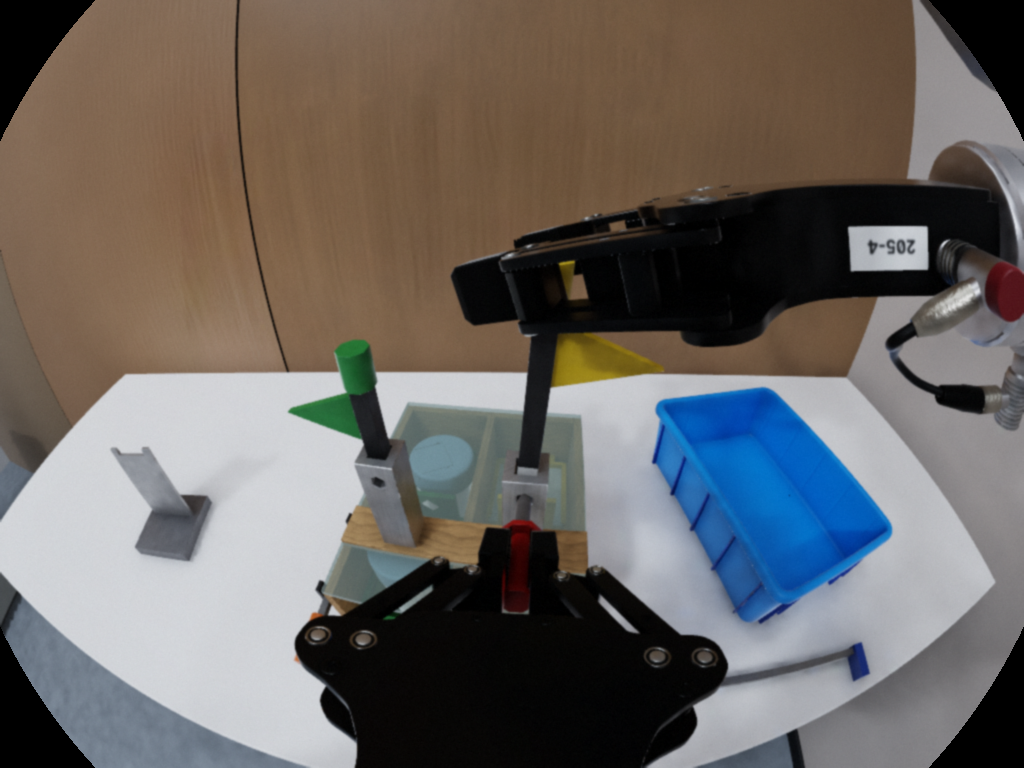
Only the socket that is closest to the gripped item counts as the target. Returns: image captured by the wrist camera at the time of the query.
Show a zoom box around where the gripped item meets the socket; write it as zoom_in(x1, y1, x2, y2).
zoom_in(470, 480, 590, 600)
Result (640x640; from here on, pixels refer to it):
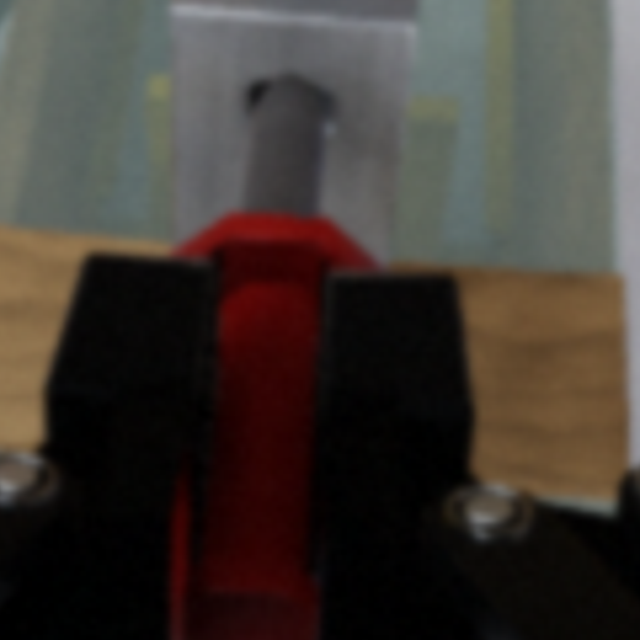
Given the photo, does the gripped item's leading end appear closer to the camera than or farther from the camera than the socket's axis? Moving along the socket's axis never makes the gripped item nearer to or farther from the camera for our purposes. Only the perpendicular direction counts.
Closer
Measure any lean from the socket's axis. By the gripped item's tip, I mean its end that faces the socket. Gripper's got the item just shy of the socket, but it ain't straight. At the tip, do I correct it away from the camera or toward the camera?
Toward
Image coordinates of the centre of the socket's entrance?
(288, 109)
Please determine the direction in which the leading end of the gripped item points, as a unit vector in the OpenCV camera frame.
[0.07, -0.31, 0.95]
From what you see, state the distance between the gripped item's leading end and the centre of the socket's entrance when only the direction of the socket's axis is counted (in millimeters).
2.8 mm
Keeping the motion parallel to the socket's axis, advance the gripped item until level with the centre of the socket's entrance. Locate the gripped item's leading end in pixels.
(292, 60)
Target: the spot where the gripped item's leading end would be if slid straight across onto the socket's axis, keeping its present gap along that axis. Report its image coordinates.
(285, 135)
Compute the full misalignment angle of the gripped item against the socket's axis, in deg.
16°
